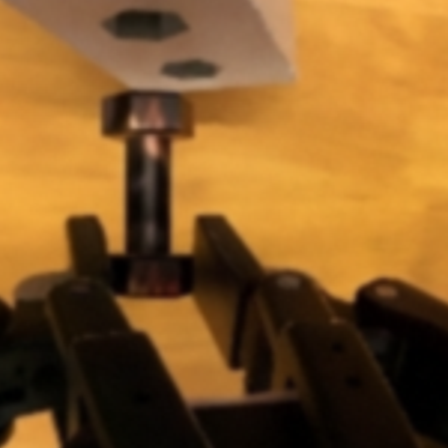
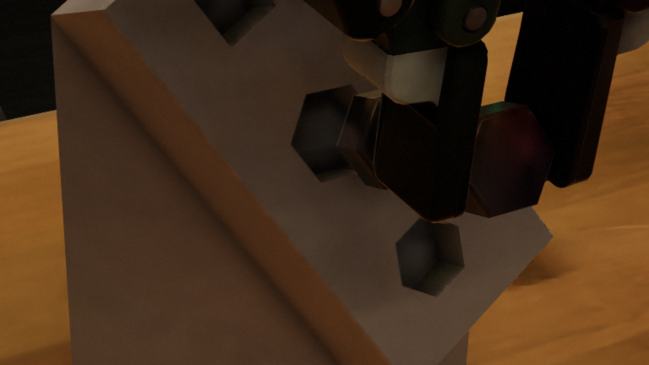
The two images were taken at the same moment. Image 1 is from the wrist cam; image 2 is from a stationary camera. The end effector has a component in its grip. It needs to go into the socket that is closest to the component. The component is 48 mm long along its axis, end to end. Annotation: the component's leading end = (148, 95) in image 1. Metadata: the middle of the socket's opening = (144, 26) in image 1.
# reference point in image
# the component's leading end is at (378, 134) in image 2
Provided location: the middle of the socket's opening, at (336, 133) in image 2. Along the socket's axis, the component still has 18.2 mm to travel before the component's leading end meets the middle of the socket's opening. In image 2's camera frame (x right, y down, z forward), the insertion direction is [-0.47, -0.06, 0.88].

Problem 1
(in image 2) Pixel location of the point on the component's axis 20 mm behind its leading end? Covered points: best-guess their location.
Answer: (429, 144)
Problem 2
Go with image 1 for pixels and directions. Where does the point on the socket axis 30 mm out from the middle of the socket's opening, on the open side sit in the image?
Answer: (145, 143)
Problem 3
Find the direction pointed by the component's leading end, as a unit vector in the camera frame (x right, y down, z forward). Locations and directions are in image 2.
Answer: [-0.49, -0.14, 0.86]
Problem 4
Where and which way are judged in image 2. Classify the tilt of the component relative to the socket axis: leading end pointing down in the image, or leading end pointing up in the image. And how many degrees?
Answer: up, 4°
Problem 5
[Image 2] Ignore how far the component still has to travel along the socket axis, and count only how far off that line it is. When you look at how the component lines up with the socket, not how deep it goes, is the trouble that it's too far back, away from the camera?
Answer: Yes
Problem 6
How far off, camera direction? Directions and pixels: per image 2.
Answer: 0.6 mm too far from the camera.
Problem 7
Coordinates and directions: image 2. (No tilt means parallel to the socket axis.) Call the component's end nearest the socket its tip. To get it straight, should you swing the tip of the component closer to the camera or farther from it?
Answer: farther
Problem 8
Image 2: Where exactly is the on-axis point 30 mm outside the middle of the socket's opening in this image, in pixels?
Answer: (403, 138)
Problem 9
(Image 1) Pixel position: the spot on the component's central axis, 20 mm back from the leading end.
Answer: (148, 177)
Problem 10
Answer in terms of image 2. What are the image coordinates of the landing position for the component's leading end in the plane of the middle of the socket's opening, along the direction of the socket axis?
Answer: (338, 131)
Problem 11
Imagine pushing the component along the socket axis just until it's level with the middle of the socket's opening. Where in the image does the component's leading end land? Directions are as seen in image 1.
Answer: (147, 25)
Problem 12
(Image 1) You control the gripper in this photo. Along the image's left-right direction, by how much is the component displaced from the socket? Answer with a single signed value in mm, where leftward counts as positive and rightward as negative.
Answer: -0.8 mm
